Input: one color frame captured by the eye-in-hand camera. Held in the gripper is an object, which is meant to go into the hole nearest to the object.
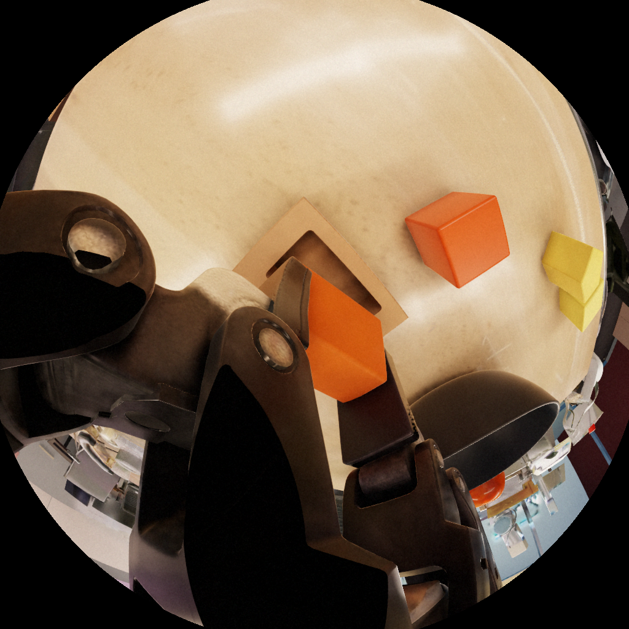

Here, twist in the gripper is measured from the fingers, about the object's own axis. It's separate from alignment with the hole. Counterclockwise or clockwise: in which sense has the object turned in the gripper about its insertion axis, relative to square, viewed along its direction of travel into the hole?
Counterclockwise

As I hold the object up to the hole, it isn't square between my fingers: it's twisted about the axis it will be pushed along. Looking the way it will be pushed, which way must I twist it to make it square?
Clockwise

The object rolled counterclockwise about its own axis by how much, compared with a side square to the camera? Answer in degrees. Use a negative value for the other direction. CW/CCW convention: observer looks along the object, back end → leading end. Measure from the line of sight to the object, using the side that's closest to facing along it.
-32

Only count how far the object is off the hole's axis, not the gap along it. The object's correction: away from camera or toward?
Toward the camera.

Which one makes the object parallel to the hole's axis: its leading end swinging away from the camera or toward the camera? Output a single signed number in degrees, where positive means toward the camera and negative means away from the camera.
-6

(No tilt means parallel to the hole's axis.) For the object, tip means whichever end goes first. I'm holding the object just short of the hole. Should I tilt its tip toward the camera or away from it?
Away from the camera.

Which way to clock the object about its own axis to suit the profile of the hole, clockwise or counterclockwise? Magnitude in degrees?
Clockwise, 10 degrees

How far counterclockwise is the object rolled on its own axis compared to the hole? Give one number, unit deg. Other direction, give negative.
10
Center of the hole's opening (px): (326, 291)
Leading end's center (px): (327, 309)
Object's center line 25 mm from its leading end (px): (320, 360)
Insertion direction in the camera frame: [-0.02, -0.48, 0.88]
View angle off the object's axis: 35 degrees
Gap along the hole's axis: 4.0 mm
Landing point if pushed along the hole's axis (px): (326, 304)
